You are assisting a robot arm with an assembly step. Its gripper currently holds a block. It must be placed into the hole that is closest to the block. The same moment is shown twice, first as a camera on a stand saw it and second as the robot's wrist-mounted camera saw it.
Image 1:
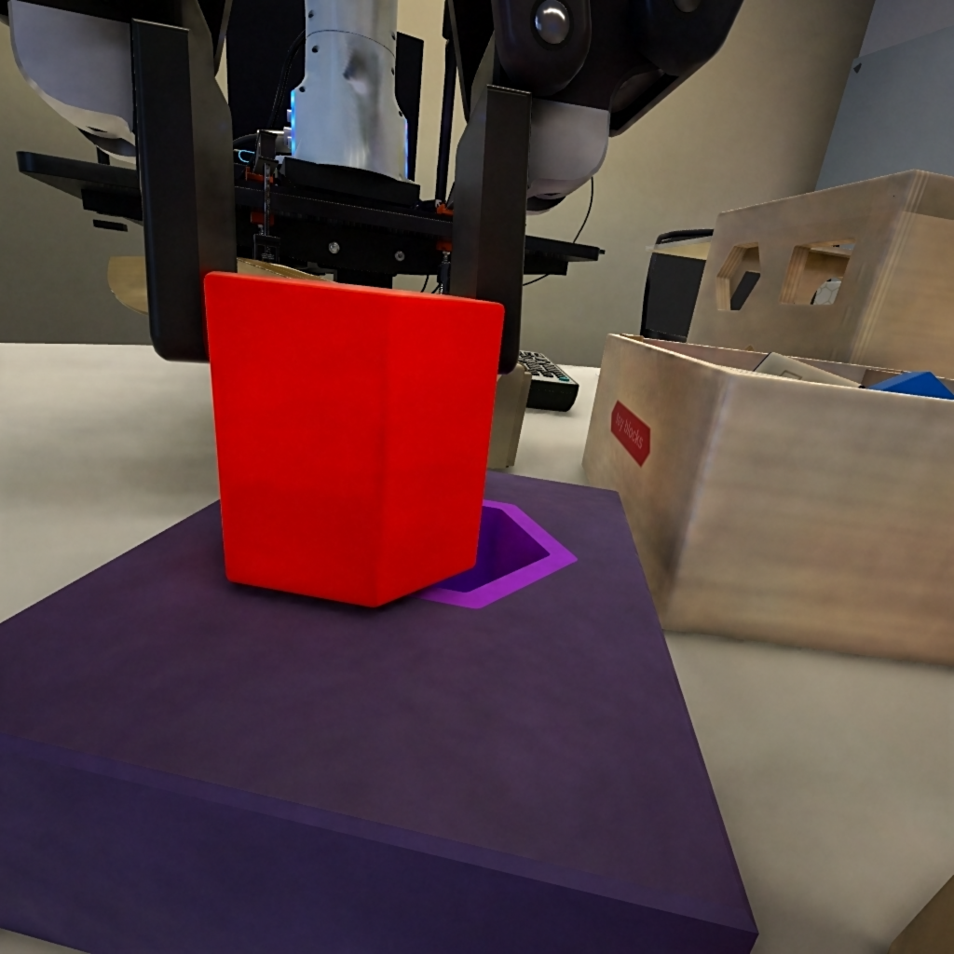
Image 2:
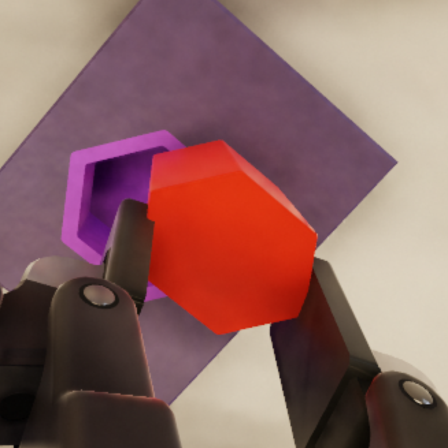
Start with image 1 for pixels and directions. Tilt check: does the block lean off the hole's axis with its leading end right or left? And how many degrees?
Right, 1°

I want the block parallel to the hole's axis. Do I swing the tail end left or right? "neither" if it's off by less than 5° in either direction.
neither

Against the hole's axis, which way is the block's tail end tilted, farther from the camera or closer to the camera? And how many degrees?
Closer, 1°

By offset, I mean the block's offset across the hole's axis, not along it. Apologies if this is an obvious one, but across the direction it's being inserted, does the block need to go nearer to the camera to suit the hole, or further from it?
further
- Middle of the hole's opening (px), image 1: (424, 532)
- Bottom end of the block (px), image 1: (347, 546)
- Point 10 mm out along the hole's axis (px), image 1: (428, 482)
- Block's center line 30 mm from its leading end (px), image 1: (350, 358)
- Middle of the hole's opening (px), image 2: (152, 218)
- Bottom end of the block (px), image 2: (212, 203)
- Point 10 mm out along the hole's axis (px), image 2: (151, 230)
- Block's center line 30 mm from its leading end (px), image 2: (224, 239)
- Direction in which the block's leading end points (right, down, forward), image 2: [-0.04, -0.17, 0.98]
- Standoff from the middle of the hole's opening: 0.0024 m
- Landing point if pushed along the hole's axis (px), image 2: (211, 200)
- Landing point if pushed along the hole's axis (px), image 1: (347, 559)
